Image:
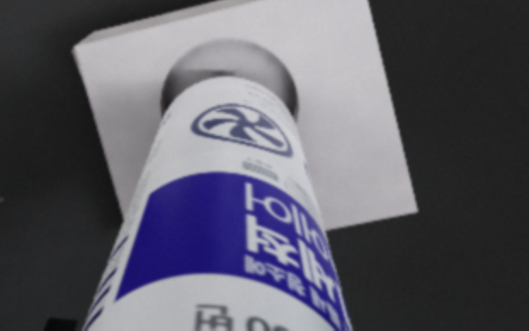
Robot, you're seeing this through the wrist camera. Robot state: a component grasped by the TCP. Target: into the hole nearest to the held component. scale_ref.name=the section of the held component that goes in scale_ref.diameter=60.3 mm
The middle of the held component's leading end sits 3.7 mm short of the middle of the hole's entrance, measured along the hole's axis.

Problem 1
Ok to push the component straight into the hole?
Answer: Not yet. Shift the component 14.2 mm toward the camera. Then guide it straight in.
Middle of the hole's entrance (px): (228, 105)
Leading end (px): (228, 139)
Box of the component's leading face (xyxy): [162, 75, 294, 202]
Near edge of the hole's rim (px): (231, 38)
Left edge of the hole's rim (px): (160, 102)
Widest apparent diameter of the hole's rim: 139 px
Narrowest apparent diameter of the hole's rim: 132 px
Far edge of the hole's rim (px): (226, 171)
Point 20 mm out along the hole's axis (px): (228, 121)
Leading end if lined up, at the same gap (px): (228, 108)
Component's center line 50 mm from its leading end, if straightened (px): (226, 192)
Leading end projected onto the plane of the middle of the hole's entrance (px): (228, 136)
